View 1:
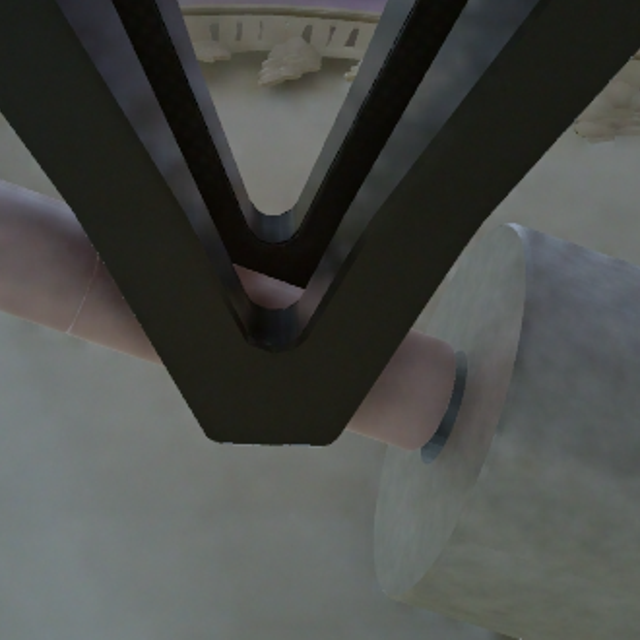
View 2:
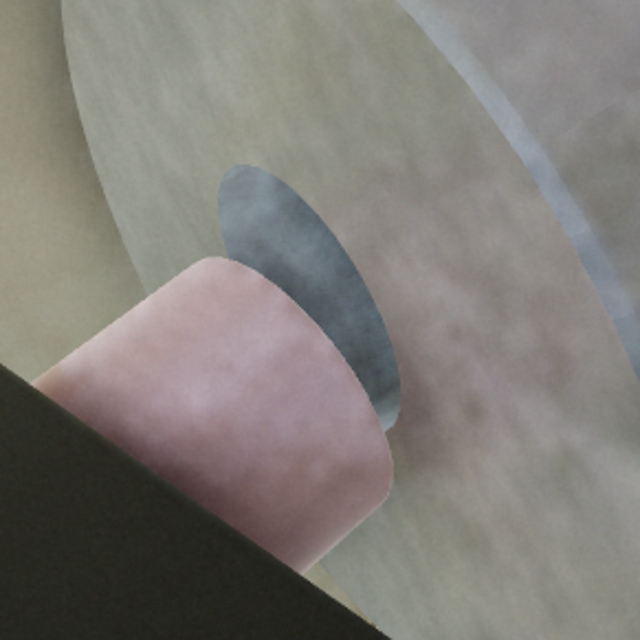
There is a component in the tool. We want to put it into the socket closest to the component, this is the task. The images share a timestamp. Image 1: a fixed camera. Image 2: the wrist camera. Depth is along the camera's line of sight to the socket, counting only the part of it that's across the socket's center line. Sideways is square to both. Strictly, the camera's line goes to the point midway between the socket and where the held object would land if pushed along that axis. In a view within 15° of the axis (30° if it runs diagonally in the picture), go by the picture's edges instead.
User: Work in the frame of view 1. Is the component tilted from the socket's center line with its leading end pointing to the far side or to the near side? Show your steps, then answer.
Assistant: If it were straight, the component would be seen about 76° from end-on
It's seen about 69° from end-on
Its rear end leans 76 - 69 = 7° to the near side, so its leading end points to the far side
Answer: far side
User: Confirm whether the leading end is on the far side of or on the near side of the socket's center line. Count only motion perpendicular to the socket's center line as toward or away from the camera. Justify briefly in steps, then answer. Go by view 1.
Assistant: View 1: leading end at [430, 397], socket at [443, 407]
View 2: leading end at [293, 374], socket at [302, 298]
Let g be the gap along the axis, d the offset away from view 1's camera, and s the offset downward in view 1
s ≈ -0.6 mm
In view 1 it looks 1.7 mm out along the axis: 0.97 g + 0.25 d = 1.7
In view 2 it looks 2.7 mm across the axis (down is positive): -1.0 d - 0.08 s = 2.7
Solving: g = 2.4 mm, d = -2.7 mm
Answer: near side
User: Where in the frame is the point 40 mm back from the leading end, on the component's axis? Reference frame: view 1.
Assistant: [101, 281]
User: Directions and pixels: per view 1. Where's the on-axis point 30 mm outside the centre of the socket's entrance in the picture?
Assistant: [199, 326]
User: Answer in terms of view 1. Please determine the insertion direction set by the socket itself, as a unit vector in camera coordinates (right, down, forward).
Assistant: [0.94, 0.31, 0.10]
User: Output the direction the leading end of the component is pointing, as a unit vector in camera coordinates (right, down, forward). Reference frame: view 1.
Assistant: [0.92, 0.33, 0.21]
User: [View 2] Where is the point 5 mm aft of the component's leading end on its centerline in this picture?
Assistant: [210, 440]
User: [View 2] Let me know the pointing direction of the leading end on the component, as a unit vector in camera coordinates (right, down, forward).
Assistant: [0.78, -0.48, 0.40]
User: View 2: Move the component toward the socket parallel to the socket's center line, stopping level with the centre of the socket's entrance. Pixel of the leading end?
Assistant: [336, 347]
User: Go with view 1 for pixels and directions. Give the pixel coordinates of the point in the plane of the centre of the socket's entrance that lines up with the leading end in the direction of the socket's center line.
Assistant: [450, 403]
